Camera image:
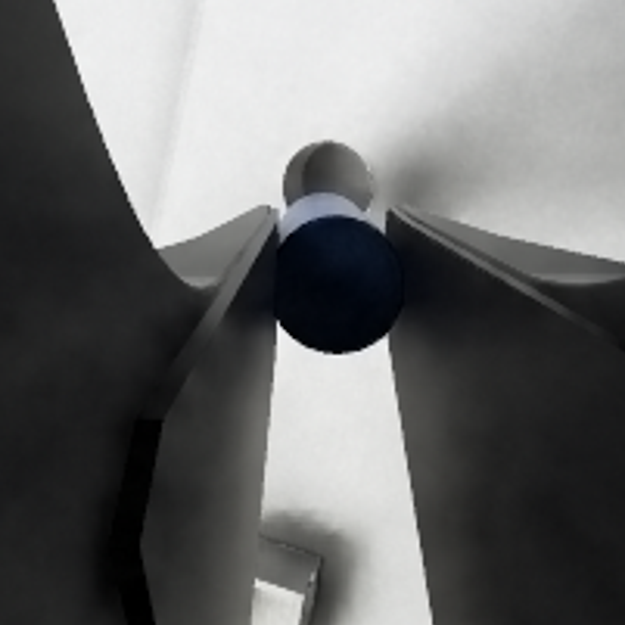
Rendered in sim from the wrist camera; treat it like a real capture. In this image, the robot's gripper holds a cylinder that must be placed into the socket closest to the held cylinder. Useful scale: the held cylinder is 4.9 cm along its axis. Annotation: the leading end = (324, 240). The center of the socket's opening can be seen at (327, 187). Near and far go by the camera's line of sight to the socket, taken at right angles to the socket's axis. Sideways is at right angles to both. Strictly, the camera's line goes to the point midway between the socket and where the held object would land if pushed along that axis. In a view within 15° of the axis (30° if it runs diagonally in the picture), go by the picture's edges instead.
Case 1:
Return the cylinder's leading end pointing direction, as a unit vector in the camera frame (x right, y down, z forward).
[-0.09, 0.07, 0.99]

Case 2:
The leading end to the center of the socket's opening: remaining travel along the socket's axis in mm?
12.6 mm

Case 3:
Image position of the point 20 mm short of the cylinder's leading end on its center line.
(328, 254)

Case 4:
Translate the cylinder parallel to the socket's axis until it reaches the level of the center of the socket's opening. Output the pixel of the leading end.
(341, 228)

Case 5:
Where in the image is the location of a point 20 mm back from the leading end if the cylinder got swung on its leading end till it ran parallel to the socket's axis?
(290, 263)

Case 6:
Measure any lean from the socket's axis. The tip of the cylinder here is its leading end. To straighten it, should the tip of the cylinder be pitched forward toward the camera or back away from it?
The tip should be pitched forward toward the camera.
